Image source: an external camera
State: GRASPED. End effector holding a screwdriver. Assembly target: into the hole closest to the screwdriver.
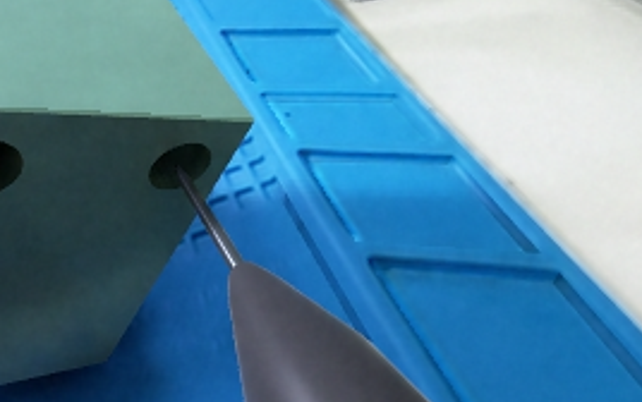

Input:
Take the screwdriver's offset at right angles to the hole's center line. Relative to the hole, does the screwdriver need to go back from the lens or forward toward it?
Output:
Back from the lens, 1.6 mm.
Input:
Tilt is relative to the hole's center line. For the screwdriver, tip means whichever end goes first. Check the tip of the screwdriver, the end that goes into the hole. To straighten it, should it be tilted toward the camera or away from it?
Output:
Toward the camera
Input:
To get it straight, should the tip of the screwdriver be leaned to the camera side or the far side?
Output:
Lean it 19° to the camera side.
